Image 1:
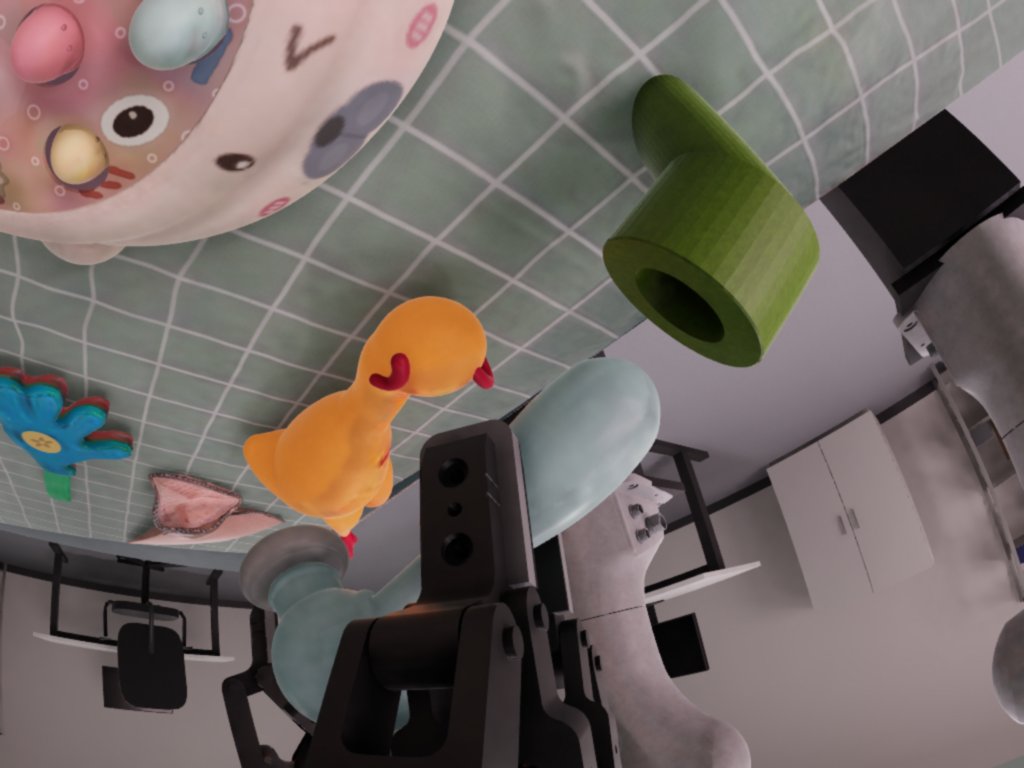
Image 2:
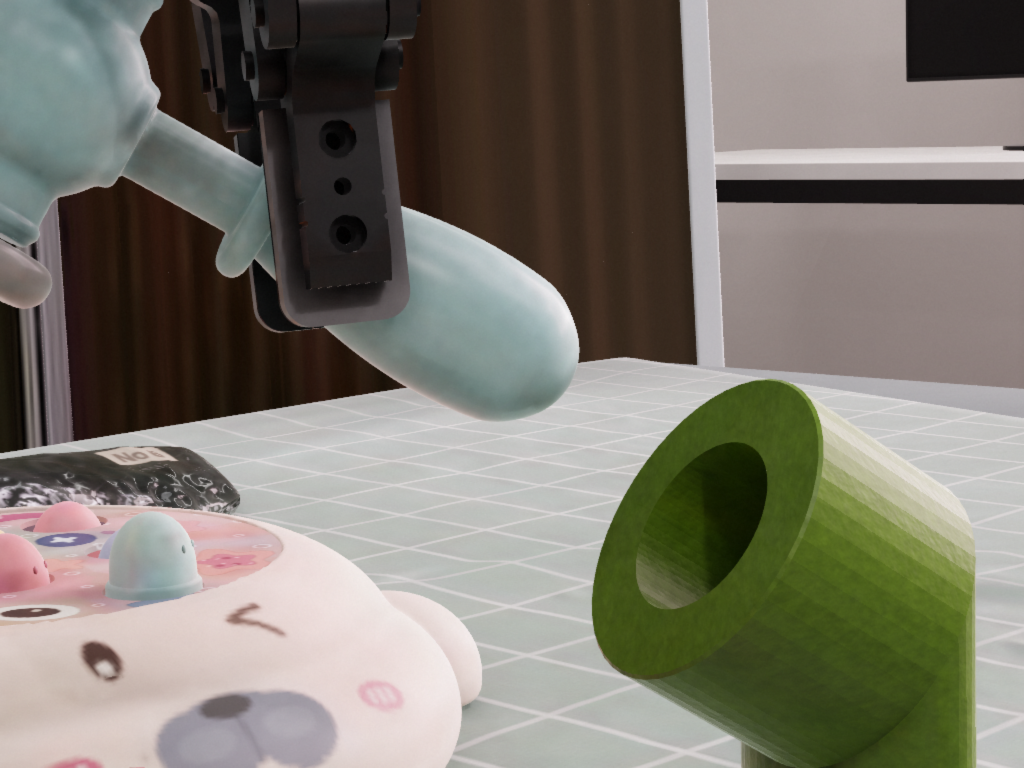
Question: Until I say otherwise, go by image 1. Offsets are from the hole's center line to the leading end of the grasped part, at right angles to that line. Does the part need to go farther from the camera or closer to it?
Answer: Farther from the camera, by 20 mm.
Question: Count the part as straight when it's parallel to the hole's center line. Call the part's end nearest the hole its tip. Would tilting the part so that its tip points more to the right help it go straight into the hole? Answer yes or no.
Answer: no
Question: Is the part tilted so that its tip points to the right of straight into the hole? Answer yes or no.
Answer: yes
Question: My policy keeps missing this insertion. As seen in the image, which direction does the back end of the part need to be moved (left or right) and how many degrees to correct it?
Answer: Right, 7 degrees
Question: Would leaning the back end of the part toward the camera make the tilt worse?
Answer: Yes
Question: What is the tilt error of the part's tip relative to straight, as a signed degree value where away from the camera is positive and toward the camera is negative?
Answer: +11°
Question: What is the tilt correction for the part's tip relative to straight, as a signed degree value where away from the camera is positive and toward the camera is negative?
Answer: -11°
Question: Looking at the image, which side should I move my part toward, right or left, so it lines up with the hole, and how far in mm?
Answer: Left, 3 mm
